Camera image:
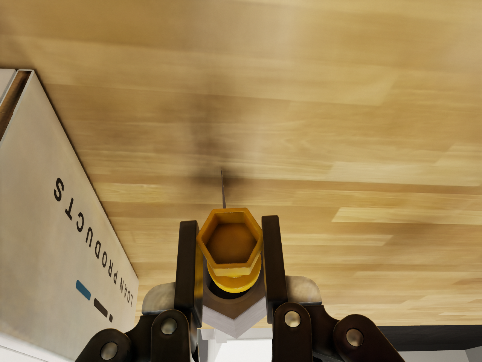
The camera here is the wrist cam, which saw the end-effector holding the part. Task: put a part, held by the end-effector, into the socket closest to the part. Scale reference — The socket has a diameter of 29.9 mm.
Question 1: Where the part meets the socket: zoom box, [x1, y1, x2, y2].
[170, 180, 340, 350]
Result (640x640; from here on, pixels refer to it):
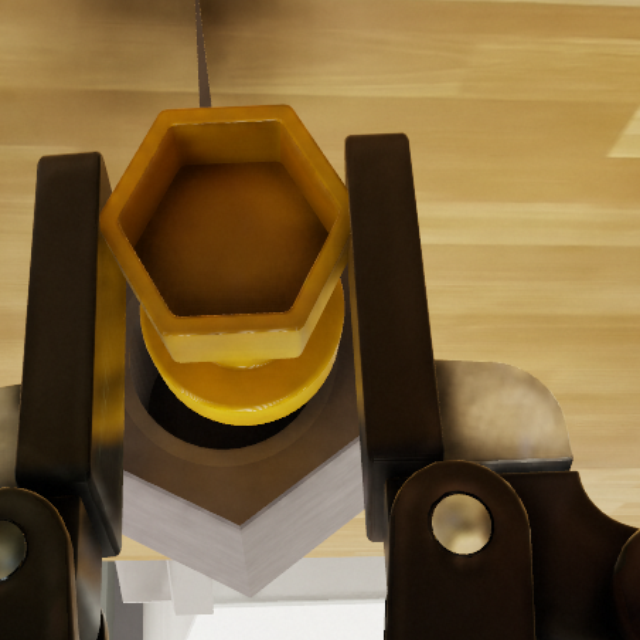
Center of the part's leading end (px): (245, 327)
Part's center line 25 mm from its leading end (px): (240, 293)
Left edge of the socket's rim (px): (129, 362)
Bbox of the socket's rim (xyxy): [129, 260, 322, 449]
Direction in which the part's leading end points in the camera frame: [0.01, 0.41, 0.91]
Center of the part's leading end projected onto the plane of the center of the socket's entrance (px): (246, 338)
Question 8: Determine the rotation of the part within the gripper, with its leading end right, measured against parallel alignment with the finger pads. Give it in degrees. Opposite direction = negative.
-2
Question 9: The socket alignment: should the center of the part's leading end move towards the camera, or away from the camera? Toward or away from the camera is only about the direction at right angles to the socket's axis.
Towards
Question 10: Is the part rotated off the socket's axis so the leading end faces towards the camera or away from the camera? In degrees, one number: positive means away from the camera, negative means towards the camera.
10
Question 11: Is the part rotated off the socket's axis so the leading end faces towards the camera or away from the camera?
Away
